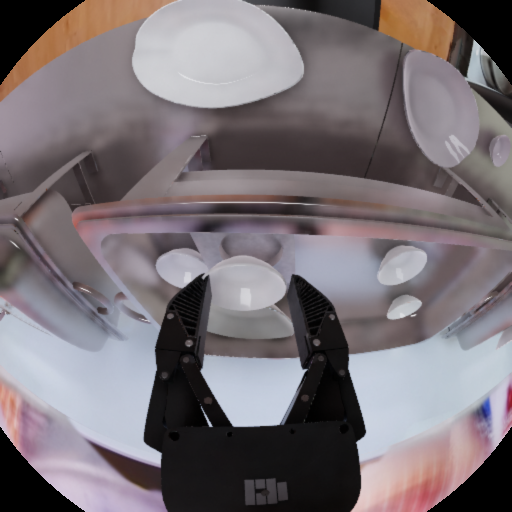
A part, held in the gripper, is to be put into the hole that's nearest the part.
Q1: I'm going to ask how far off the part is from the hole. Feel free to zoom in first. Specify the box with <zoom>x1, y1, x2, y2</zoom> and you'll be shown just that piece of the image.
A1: <zoom>180, 180, 320, 320</zoom>
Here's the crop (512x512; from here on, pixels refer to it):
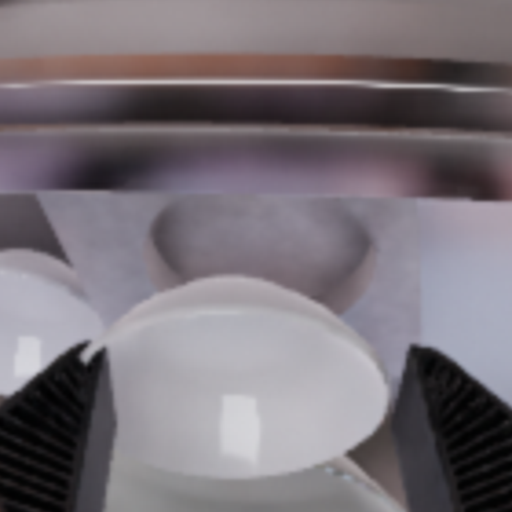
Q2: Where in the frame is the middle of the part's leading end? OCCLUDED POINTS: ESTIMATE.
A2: (231, 323)
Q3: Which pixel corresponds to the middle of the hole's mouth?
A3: (258, 264)
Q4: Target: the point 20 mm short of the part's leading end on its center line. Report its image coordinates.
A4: (230, 394)
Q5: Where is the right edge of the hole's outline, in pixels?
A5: (374, 273)
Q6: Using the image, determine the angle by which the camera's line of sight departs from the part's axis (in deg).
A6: 53 deg
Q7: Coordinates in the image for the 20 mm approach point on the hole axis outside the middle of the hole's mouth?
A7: (254, 329)
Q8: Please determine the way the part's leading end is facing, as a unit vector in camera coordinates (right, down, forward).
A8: [-0.03, -0.76, 0.65]
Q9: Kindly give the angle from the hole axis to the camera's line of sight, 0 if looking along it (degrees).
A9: 48 deg
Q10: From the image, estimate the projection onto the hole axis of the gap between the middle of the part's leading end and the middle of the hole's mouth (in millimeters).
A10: 14 mm
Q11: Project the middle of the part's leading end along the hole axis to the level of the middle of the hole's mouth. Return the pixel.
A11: (235, 278)
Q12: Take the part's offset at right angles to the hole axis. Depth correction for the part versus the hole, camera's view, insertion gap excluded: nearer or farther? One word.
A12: nearer
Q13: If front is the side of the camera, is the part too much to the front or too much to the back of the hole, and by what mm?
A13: Too much to the back, 6 mm.
